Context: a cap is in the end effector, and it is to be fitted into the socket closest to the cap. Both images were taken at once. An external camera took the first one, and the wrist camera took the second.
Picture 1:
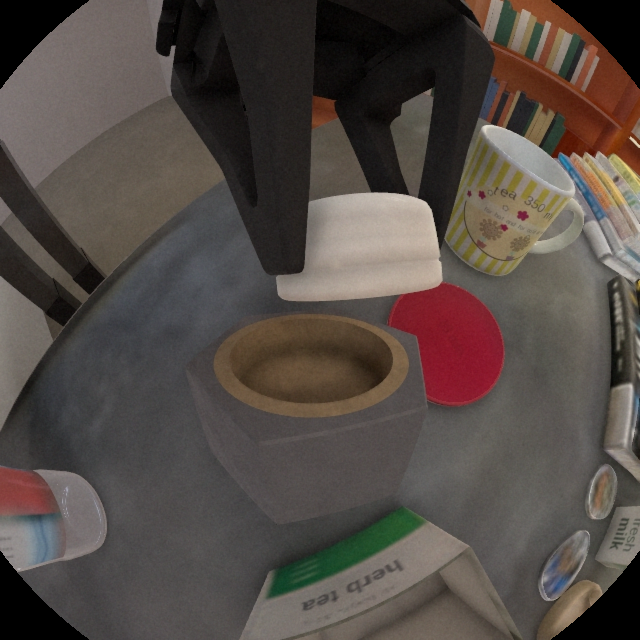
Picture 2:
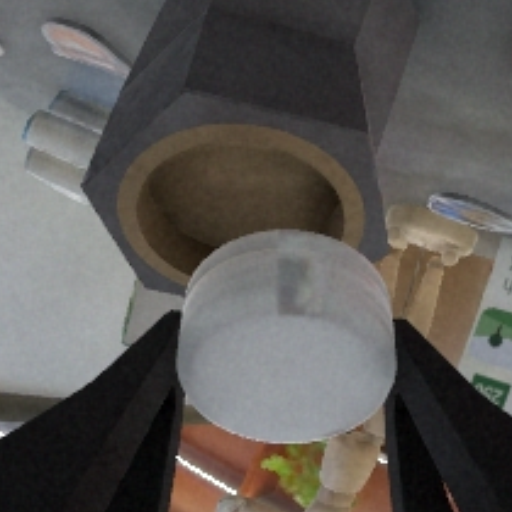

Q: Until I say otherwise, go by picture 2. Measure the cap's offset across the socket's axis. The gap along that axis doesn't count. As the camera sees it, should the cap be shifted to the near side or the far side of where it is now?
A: the near side
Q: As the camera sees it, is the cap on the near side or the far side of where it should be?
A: the far side
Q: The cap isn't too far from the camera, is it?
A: Yes, it is.
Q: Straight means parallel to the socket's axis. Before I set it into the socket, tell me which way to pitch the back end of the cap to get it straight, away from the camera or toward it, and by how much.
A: Away from the camera by 13.7°
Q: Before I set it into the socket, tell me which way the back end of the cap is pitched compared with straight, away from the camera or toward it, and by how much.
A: Toward the camera by 13.7°
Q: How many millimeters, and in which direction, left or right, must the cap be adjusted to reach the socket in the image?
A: 11.0 mm, left
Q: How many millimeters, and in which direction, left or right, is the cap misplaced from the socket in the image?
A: 11.0 mm, right
